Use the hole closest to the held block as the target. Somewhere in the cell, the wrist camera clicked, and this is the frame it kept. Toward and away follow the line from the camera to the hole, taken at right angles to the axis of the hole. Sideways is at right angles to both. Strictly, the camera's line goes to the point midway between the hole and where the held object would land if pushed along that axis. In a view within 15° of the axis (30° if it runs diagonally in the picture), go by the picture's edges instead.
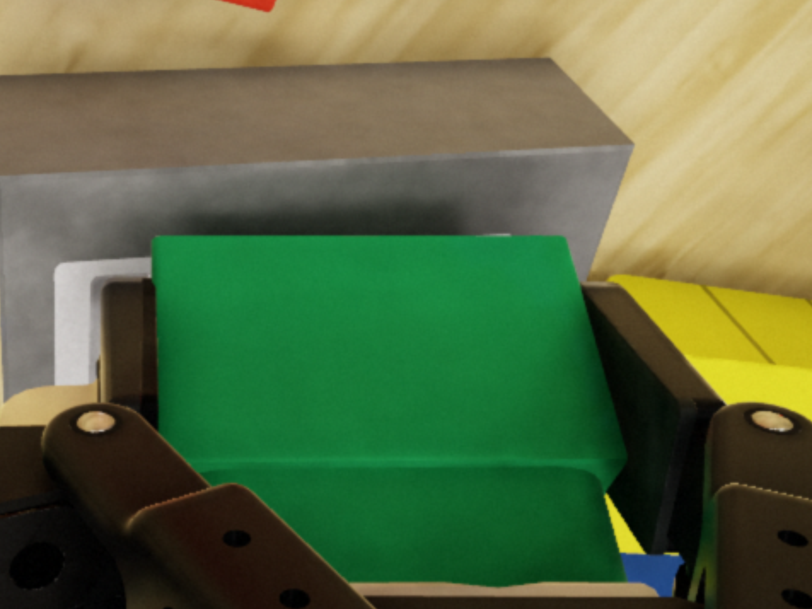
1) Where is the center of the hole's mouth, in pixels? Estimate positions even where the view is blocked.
[279, 344]
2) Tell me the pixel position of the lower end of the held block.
[346, 295]
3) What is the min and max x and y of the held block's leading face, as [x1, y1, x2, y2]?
[150, 234, 568, 349]
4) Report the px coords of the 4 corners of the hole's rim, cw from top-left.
[90, 276], [480, 249], [437, 401], [87, 435]
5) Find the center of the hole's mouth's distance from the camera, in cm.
20.0 cm
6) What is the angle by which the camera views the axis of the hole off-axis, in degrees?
45°
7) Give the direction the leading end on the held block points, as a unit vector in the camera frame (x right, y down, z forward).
[-0.02, -0.80, 0.60]
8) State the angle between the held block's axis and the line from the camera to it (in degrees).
55°
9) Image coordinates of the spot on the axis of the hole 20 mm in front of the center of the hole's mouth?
[311, 424]
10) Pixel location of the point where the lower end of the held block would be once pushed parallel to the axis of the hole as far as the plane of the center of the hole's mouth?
[326, 255]
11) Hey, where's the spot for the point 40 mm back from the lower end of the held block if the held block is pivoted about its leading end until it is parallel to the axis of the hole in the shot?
[438, 482]
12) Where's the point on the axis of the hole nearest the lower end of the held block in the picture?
[296, 387]
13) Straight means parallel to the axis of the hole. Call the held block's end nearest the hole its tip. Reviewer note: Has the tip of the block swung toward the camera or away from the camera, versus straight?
The tip has swung 11° toward the camera.
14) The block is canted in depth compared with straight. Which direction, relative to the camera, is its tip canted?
Toward the camera
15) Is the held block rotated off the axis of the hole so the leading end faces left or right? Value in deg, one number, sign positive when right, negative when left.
+14
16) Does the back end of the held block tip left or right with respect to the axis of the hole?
left
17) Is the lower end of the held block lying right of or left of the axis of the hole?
right
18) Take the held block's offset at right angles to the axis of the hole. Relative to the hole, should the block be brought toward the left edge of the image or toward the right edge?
It should be brought toward the left edge.
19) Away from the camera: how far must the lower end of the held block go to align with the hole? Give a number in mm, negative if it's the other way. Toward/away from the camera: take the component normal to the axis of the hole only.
+15
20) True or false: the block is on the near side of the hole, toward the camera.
True
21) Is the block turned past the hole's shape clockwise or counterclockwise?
counterclockwise
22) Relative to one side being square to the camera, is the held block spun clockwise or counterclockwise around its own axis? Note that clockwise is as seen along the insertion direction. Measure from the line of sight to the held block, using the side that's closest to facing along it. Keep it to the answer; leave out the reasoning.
clockwise
